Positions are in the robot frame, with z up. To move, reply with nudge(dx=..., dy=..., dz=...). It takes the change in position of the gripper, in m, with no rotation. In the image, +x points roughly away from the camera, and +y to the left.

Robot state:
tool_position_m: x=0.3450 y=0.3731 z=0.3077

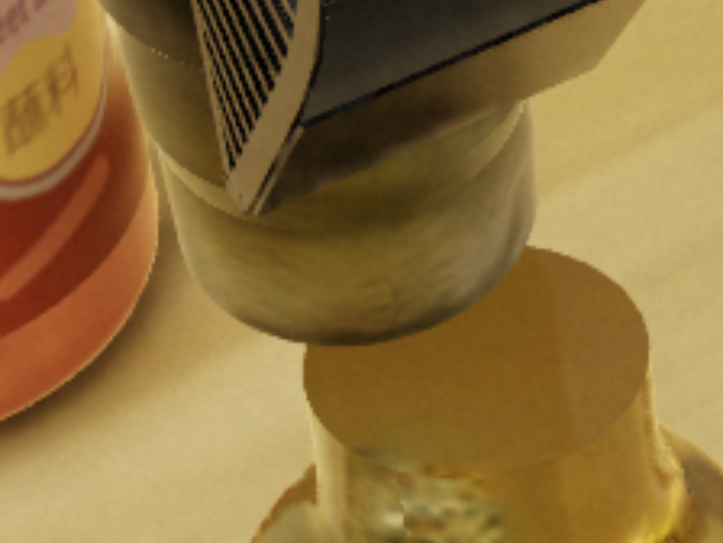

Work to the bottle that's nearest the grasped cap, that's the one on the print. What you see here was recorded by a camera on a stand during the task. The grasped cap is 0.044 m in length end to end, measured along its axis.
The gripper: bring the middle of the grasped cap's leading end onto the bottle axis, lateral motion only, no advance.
nudge(dx=-0.0113, dy=-0.0083, dz=0.0000)
